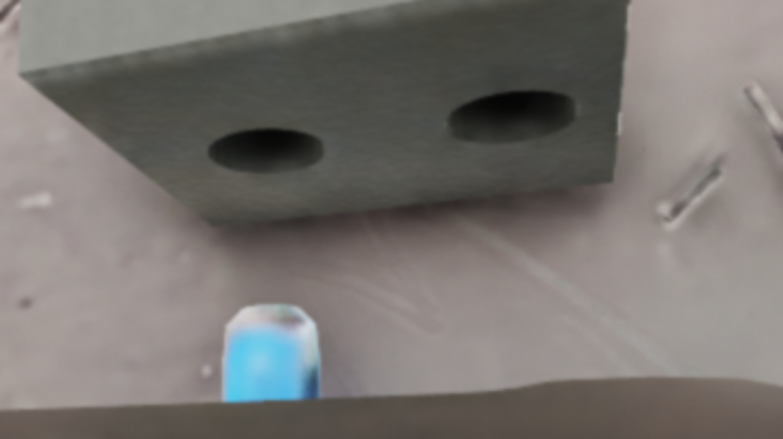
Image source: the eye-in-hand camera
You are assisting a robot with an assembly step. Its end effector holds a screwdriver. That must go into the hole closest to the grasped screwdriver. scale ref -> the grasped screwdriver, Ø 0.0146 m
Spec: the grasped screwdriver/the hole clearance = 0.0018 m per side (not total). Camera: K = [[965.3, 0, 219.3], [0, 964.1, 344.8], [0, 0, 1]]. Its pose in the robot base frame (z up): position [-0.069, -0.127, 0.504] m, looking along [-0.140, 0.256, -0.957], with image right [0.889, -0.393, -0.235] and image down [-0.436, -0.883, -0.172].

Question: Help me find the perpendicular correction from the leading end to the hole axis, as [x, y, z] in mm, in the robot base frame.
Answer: [0.1, 0.0, 2.2]

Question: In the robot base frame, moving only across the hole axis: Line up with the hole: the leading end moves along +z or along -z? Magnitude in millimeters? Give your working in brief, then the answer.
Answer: Move right ≈ -0.3 mm, along [0.90, -0.40, -0.18]
Move to the far side ≈ -2.1 mm, along [-0.17, 0.07, -0.98]
z: -0.3 × -0.18 + -2.1 × -0.98 = 2.1 mm
Final answer: 2.1 mm +z

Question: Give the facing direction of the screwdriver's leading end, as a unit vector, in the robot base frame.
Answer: [0.41, 0.91, 0.02]
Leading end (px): (270, 306)
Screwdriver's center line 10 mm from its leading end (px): (271, 372)
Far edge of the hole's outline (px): (267, 173)
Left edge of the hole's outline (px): (207, 153)
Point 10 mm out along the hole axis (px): (267, 214)
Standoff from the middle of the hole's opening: 23.9 mm
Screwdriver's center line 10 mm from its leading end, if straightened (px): (271, 371)
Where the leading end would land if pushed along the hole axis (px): (269, 157)
